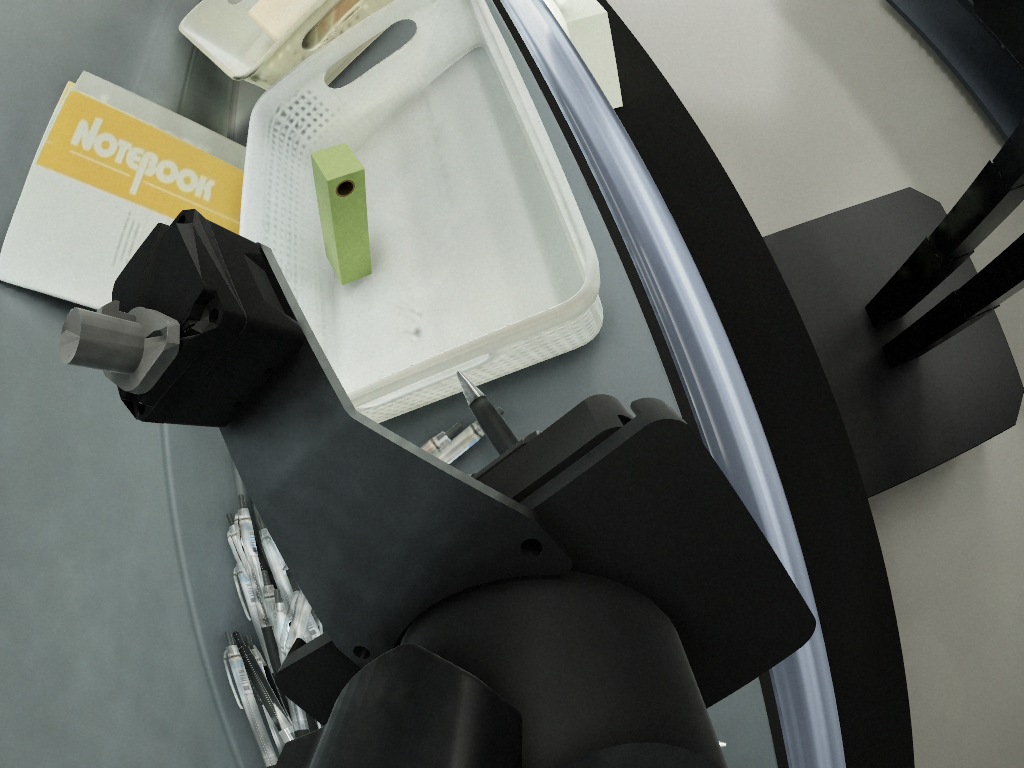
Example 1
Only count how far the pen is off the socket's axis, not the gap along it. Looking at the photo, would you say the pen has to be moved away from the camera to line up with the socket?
No
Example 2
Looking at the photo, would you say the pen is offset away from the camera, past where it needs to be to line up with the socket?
Yes
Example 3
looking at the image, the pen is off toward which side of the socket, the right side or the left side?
the left side
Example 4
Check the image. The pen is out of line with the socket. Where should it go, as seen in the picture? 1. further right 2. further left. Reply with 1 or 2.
1
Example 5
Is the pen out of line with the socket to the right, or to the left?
left
